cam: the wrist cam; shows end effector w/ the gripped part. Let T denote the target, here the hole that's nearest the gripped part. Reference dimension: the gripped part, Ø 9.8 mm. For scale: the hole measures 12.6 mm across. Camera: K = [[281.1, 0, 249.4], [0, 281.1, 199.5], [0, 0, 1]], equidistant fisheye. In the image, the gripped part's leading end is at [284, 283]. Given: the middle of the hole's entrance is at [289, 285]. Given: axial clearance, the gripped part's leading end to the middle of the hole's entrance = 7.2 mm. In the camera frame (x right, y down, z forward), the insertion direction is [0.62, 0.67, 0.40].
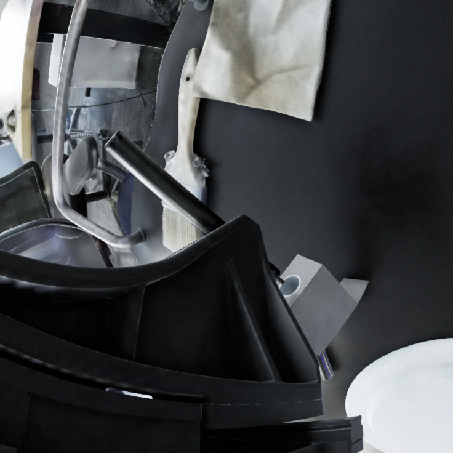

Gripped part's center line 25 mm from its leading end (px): [253, 259]
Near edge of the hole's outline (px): [295, 290]
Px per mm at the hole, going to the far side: 1.2
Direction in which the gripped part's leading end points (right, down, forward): [0.63, 0.61, 0.47]
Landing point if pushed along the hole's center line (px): [291, 290]

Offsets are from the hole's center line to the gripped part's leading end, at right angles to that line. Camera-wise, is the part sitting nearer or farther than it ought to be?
nearer

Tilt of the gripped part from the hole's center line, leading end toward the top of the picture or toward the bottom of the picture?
Up

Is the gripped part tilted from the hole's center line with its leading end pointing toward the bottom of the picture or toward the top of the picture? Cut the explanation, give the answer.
Up

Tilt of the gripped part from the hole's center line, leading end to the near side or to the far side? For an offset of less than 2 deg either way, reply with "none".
Far side

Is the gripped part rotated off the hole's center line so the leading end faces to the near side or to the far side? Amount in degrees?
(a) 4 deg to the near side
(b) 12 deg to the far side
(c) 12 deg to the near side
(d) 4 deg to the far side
d
